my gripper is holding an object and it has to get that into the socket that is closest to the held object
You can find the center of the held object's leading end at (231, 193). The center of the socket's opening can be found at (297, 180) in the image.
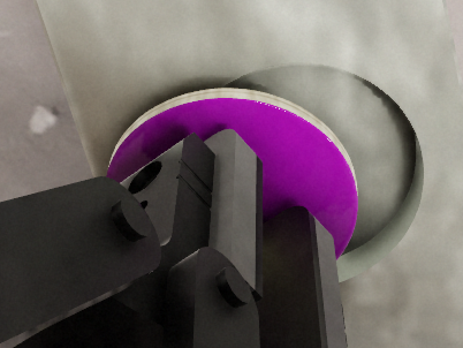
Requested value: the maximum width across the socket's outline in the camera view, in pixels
252 px
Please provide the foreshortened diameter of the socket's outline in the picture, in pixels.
225 px
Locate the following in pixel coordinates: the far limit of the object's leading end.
(240, 289)
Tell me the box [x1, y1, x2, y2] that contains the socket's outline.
[172, 64, 423, 289]
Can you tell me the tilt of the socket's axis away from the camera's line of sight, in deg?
26 deg
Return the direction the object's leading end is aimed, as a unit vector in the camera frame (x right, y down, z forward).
[0.08, -0.52, 0.85]
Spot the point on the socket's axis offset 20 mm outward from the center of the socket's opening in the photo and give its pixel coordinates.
(304, 236)
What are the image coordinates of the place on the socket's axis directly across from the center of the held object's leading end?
(298, 194)
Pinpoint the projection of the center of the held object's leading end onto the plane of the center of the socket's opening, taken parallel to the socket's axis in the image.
(231, 180)
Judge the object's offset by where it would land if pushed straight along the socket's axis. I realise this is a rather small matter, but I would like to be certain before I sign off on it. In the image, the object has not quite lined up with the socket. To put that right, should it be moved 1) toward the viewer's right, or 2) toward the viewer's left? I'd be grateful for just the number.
1
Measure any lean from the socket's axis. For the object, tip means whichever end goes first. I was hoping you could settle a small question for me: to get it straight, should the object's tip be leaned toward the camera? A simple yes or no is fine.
No
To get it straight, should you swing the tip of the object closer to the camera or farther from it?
farther
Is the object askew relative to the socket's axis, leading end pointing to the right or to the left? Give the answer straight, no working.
Right
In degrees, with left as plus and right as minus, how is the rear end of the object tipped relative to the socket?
+4°
